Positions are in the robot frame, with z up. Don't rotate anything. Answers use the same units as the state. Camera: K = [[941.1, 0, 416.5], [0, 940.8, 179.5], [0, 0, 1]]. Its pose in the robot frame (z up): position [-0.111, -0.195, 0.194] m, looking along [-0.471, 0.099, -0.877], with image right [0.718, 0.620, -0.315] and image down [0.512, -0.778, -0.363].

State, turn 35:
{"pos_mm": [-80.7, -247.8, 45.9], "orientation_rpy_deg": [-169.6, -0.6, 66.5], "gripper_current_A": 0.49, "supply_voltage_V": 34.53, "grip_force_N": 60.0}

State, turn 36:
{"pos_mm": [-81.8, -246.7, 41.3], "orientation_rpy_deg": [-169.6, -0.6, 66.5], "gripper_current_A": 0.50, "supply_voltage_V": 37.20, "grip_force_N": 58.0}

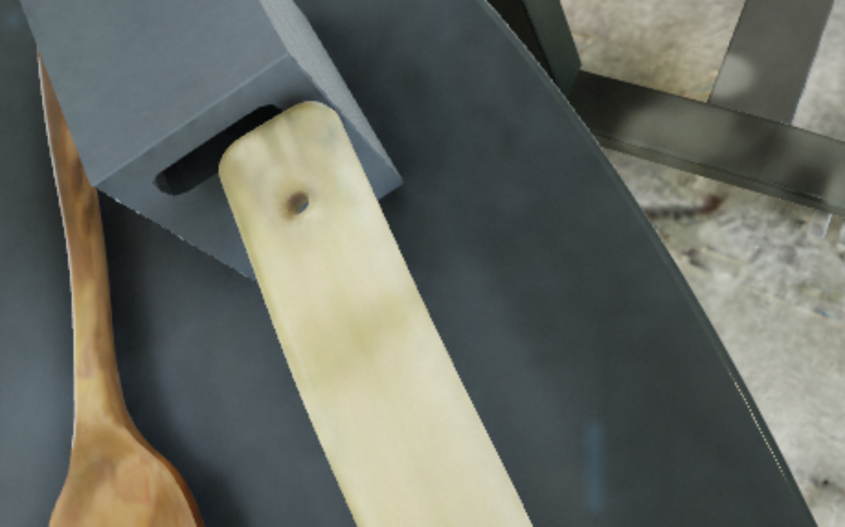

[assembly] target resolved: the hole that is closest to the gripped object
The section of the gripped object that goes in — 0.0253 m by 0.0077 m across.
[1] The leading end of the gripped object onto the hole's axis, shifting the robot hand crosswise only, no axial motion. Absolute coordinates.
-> [-85.7, -257.0, 40.1]
